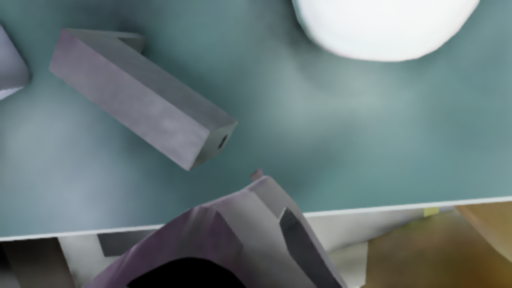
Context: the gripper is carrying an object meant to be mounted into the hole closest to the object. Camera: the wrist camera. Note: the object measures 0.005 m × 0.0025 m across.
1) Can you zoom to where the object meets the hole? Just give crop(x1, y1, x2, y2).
crop(210, 90, 310, 190)
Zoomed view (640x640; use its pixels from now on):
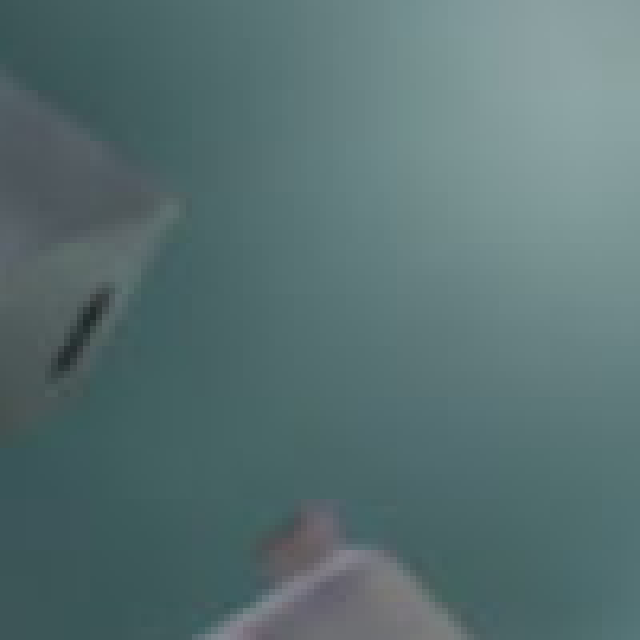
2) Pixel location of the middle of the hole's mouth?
(82, 332)
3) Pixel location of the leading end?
(290, 524)
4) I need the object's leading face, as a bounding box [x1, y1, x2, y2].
[249, 495, 331, 553]
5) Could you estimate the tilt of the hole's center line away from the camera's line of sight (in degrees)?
77°
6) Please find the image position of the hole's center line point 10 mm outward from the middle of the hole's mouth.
(245, 446)
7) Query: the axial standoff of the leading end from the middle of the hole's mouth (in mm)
13.8 mm
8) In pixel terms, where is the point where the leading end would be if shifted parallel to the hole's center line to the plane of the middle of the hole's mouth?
(70, 370)
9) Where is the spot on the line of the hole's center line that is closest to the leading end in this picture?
(308, 489)
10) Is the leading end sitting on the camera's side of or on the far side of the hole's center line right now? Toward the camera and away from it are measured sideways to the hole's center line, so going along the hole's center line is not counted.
far side
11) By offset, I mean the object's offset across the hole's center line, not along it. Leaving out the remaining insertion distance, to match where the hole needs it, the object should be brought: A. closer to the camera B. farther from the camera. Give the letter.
A
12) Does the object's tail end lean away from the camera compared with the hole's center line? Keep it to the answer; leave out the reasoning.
no
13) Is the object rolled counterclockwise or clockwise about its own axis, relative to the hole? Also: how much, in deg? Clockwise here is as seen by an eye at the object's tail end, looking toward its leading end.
Can't tell exactly from this view: probably between 20° clockwise and 11° counterclockwise. A closer look or another angle would help.
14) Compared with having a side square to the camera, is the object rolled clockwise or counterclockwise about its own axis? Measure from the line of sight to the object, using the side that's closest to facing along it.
counterclockwise
